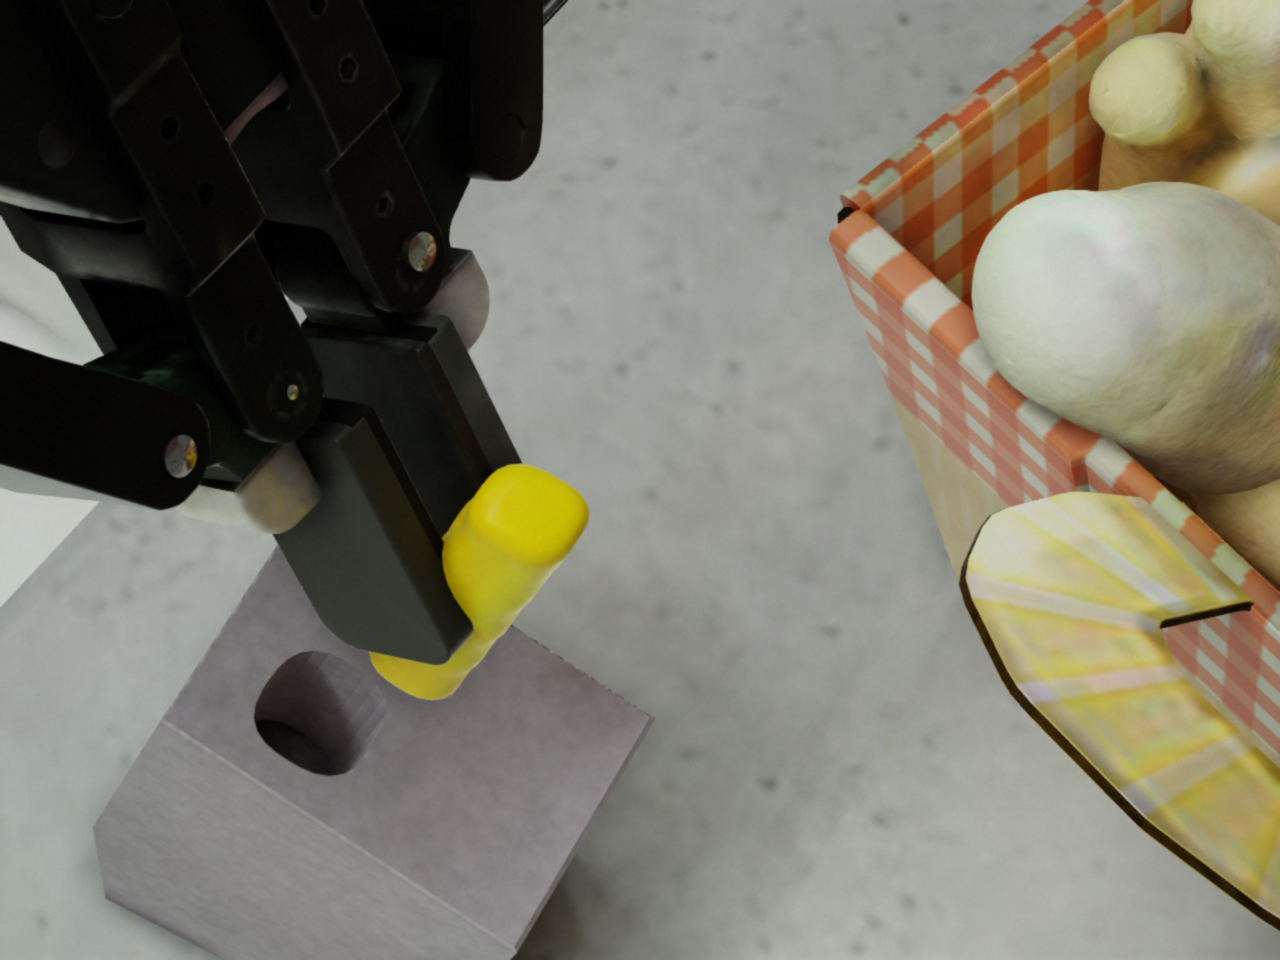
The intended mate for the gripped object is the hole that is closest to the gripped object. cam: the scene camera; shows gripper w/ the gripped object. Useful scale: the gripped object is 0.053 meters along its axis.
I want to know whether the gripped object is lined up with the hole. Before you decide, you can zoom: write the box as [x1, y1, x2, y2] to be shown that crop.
[160, 470, 600, 910]
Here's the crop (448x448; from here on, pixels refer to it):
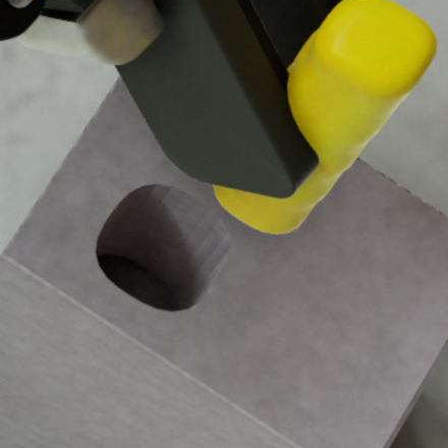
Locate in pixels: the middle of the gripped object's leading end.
x=263, y=190
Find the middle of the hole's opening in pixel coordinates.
x=164, y=248
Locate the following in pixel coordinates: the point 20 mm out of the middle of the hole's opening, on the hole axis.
x=203, y=194
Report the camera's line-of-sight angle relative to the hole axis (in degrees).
24.4
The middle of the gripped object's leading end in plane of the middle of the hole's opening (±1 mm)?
no
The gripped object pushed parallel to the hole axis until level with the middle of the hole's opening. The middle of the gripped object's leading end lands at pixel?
x=210, y=259
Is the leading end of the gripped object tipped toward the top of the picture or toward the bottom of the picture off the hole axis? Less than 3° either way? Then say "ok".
ok
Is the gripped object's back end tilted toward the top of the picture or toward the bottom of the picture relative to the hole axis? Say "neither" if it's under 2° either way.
neither
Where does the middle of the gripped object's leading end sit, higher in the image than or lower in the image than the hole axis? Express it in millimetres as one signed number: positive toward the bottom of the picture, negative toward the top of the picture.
+0.9
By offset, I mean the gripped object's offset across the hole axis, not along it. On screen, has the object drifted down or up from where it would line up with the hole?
Down
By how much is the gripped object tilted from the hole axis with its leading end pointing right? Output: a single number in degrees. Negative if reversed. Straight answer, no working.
+0.5
